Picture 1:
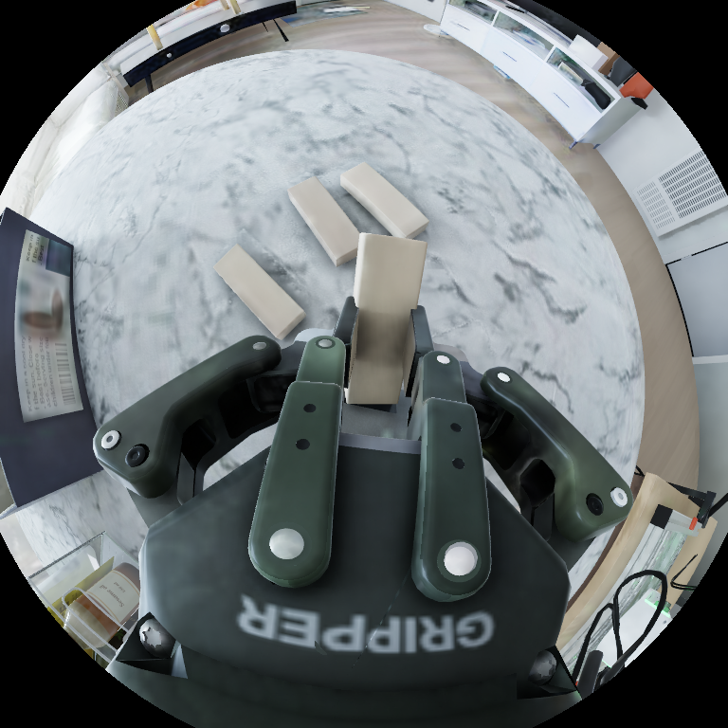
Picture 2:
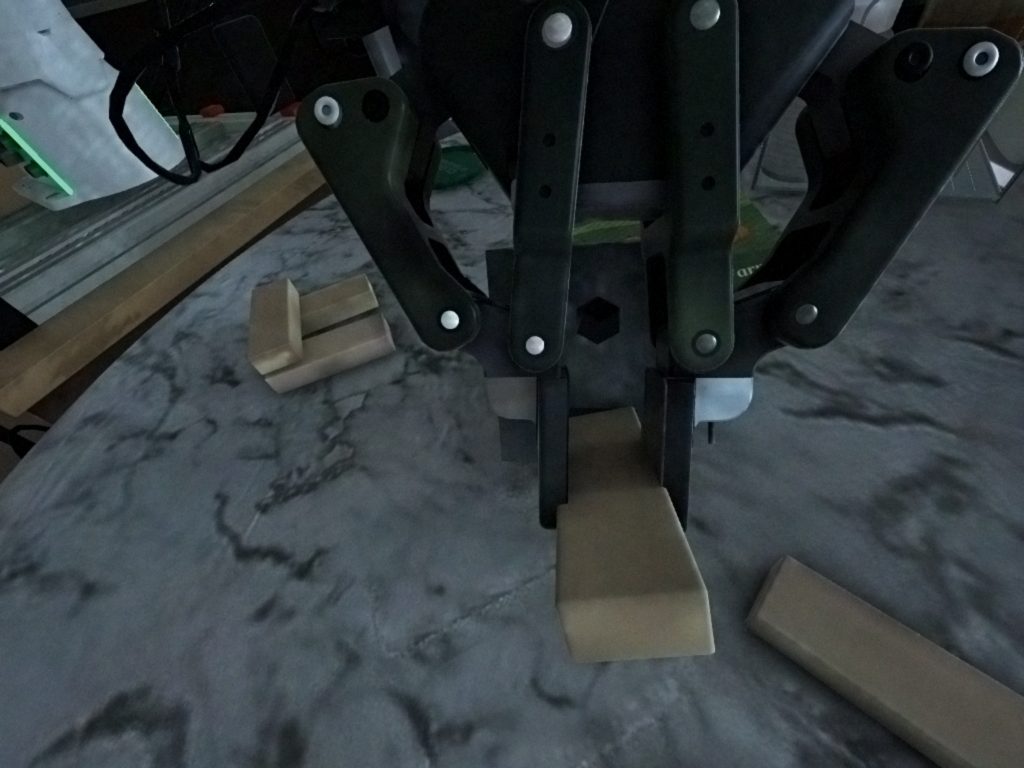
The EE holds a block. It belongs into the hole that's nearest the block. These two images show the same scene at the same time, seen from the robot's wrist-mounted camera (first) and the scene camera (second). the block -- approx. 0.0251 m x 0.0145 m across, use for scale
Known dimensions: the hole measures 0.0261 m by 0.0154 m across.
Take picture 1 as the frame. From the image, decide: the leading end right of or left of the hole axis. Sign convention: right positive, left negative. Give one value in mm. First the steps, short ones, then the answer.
Leading end at (370, 396), hole at (370, 399)
Gap along the axis ≈ 1.7 mm
Pushed straight in, it lands at (369, 398)
Its miss has a component of 1.4 px left
Scale that way ≈ 2.01 px/mm
Offset = 1.4 / 2.01 = 0.7 mm
So: -0.7
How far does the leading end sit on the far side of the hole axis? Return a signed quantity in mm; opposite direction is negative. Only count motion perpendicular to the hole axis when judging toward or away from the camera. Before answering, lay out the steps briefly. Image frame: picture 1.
Picture 1: leading end at (370, 396), hole at (370, 399)
Picture 2: leading end at (599, 431), hole at (597, 429)
Let g be the gap along the axis, d the offset away from picture 1's camera, and s the offset to the right in picture 1
s ≈ -0.7 mm
In picture 1 it looks 1.3 mm out along the axis: 0.82 g + 0.57 d = 1.3
In picture 2 it looks 0.6 mm out along the axis: 0.43 g + 0.9 d - 0.06 s = 0.6
Solving: g = 1.7 mm, d = -0.2 mm
So: -0.2
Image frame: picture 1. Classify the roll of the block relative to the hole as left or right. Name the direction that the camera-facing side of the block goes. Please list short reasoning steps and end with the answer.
Across its leading end, its midline runs from (345, 395) to (394, 396)
Matched to the hole, that would run from (345, 393) to (395, 399)
So it's rolled about 11° right
So: right
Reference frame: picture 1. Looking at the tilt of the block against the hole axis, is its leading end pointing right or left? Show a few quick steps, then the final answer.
Leading end at (370, 396)
50 mm back along its center line: (384, 296)
If it were straight, that would be at (397, 299)
The difference has a component of 13.4 px left
At about 2.4 px/mm, that's 13.4 / 2.4 = 5.6 mm
Its rear end leans asin(5.6 / 50) = 6° that way, so its leading end points right
So: right
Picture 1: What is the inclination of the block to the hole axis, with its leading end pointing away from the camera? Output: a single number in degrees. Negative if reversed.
0
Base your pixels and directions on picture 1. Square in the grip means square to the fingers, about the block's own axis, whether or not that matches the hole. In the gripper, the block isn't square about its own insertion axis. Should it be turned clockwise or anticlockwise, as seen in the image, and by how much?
clockwise, 12°
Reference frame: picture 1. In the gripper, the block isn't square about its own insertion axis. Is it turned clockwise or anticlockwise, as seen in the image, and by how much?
anticlockwise, 12°
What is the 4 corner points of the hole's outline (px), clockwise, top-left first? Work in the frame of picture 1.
(346, 385), (395, 395), (396, 413), (343, 402)
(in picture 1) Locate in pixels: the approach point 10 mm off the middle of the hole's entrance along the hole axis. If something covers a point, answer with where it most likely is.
(375, 382)
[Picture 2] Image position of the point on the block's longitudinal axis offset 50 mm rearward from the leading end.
(617, 530)
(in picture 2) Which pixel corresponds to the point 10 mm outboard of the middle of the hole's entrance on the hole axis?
(596, 442)
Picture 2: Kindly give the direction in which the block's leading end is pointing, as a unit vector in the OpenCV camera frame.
[0.11, -0.35, 0.93]
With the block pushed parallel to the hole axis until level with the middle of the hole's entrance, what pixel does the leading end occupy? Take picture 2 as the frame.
(599, 428)
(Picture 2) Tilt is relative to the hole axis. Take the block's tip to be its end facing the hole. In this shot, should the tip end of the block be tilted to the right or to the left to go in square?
It should be tilted to the right.
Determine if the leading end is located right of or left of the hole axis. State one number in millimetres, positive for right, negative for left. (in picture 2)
+0.7
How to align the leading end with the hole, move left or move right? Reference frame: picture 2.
left
